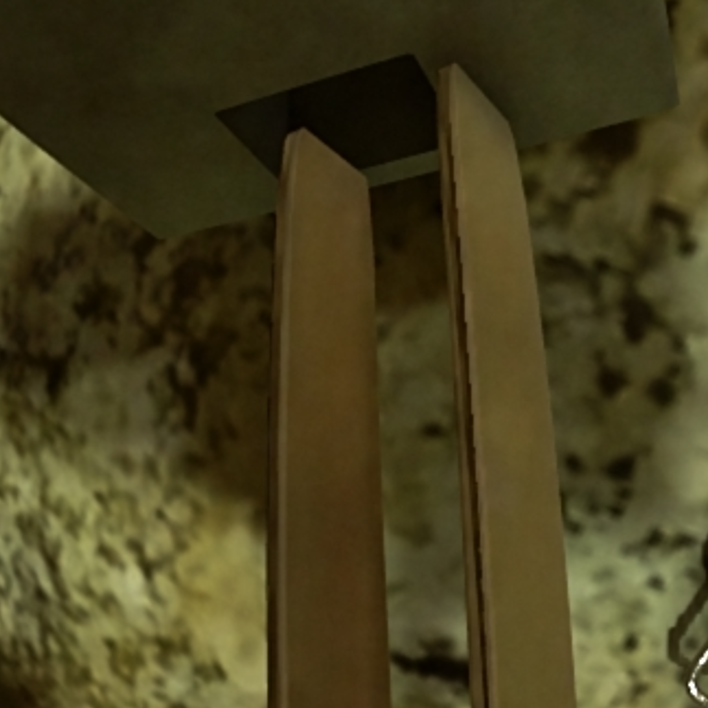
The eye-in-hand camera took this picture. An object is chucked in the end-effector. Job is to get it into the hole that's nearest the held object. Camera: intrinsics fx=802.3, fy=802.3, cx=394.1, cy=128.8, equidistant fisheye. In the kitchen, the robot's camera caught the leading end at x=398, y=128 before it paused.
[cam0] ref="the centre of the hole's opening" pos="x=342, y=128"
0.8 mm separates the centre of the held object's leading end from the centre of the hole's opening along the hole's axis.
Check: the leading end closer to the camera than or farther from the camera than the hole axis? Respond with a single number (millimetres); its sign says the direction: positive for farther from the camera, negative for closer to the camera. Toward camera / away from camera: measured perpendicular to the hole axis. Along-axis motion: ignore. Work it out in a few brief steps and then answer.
Leading end at x=398, y=128, hole at x=342, y=128
Gap along the axis ≈ 0.8 mm
Pushed straight in, it lands at x=398, y=123
Its miss has a component of 1.9 px closer to the camera
Scale that way ≈ 4.56 px/mm
Offset = 1.9 / 4.56 = 0.4 mm
Answer: -0.4

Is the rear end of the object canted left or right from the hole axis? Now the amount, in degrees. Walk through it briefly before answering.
Leading end at x=398, y=128
50 mm back along its center line: x=417, y=534
If it were straight, that would be at x=429, y=534
The difference has a component of 12.3 px left
At about 10.05 px/mm, that's 12.3 / 10.05 = 1.2 mm
Its rear end leans asin(1.2 / 50) = 1° that way, so its leading end points right
Answer: left, 1 degree

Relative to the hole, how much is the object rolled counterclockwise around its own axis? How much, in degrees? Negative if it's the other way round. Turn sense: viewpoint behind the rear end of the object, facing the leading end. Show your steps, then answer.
Across its leading end, its midline runs from x=320, y=159 to x=484, y=94
Matched to the hole, that would run from x=311, y=151 to x=491, y=104
So it's rolled about 11° counterclockwise
Answer: 11

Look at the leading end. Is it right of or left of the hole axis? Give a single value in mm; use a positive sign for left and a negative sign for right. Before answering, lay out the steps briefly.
Leading end at x=398, y=128, hole at x=342, y=128
Gap along the axis ≈ 0.8 mm
Pushed straight in, it lands at x=398, y=123
Its miss has a component of 55.9 px right
Scale that way ≈ 7.81 px/mm
Offset = 55.9 / 7.81 = 7.2 mm
Answer: -7.2
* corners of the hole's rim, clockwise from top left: x=212, y=112, x=412, y=52, x=464, y=142, x=287, y=188
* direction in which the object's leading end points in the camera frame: [-0.03, -0.80, 0.59]
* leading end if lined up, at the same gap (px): x=342, y=133
